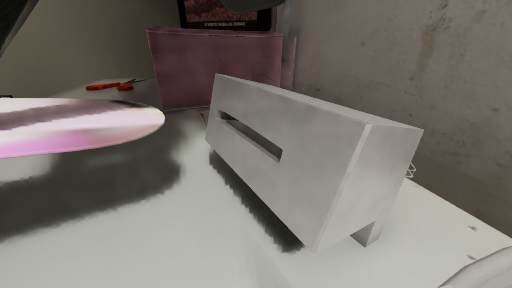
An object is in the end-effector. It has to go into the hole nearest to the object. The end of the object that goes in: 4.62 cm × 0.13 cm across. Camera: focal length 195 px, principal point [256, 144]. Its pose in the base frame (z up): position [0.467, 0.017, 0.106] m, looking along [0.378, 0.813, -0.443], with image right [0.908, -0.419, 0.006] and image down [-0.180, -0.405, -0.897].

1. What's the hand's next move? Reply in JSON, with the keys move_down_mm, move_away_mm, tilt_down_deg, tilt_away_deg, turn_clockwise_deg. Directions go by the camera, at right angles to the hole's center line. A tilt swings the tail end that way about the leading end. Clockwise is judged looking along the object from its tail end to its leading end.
{"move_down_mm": 4.3, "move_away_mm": -18.5, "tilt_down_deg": -7, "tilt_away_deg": -1, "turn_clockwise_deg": -2}
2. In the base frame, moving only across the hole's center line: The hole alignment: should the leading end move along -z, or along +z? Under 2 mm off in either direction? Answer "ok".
ok
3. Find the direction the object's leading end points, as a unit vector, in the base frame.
[0.97, 0.18, -0.14]
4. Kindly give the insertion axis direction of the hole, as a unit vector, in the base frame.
[0.96, 0.16, -0.25]
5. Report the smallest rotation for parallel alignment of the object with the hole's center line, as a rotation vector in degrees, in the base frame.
[-1, 7, -1]
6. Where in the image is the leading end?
[163, 114]
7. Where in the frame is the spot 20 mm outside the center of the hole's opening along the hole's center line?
[194, 127]
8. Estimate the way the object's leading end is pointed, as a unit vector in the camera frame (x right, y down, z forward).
[0.81, -0.13, 0.57]
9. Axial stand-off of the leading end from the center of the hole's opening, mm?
26.6 mm
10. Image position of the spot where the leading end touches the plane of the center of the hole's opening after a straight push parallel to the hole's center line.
[222, 118]
